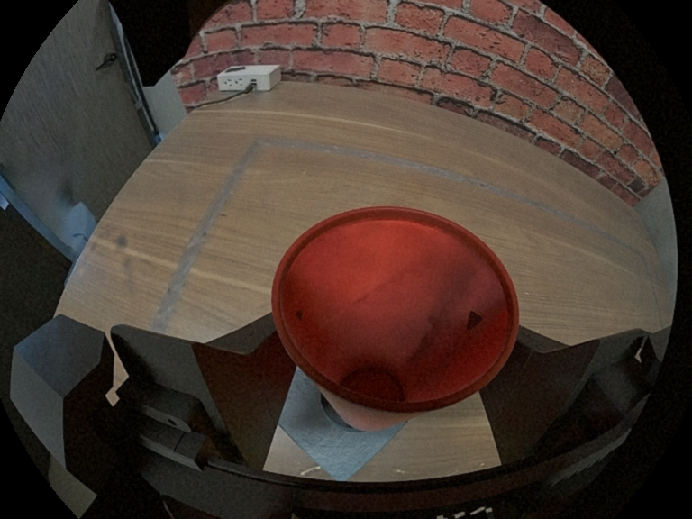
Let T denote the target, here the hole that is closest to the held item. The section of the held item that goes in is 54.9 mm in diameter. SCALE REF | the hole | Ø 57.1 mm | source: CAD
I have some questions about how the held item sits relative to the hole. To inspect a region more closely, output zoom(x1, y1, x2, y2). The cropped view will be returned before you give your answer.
zoom(210, 179, 550, 519)
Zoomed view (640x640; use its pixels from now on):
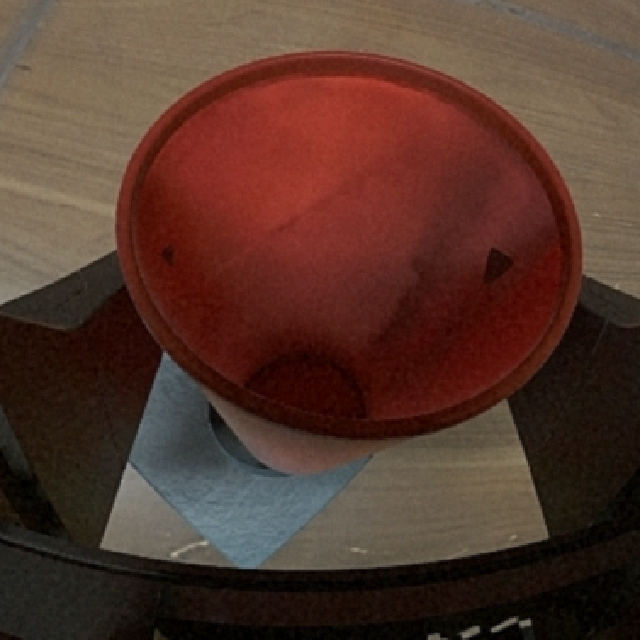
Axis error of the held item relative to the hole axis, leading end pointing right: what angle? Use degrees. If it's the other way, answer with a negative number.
+6.0
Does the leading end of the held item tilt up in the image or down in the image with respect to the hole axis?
Down
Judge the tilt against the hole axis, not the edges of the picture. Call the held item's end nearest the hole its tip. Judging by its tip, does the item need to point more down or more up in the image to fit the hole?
up
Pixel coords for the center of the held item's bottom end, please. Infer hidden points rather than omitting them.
[301, 413]
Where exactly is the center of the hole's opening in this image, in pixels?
[279, 411]
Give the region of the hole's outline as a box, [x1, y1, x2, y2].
[208, 344, 347, 477]
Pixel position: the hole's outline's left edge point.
[208, 410]
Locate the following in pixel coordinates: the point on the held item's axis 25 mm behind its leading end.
[306, 396]
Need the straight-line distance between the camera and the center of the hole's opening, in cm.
20.6 cm
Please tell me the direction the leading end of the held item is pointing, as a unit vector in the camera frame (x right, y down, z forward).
[0.01, 0.71, 0.71]
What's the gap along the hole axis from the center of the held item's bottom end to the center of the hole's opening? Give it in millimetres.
Unclear when looking along the axis: about 0 to 13 mm. A look from the side would help.
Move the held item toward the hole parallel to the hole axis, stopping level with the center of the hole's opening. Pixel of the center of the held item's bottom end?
[297, 412]
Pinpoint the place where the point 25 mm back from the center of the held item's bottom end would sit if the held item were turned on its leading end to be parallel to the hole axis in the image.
[315, 415]
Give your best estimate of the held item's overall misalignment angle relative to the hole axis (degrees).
16.8
